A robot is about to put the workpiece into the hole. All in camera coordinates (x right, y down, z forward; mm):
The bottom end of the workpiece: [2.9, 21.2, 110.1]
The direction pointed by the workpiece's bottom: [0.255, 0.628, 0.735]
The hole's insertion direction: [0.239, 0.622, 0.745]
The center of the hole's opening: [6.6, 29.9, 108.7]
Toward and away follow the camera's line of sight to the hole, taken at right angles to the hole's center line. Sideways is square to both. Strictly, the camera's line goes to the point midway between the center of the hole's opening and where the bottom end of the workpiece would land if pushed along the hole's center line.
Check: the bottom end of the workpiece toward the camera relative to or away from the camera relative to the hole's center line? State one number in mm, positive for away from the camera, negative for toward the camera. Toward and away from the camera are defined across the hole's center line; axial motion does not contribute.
+8.0
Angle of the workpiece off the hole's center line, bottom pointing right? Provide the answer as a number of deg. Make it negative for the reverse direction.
+1
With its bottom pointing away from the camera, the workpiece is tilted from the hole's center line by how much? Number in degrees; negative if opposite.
-1
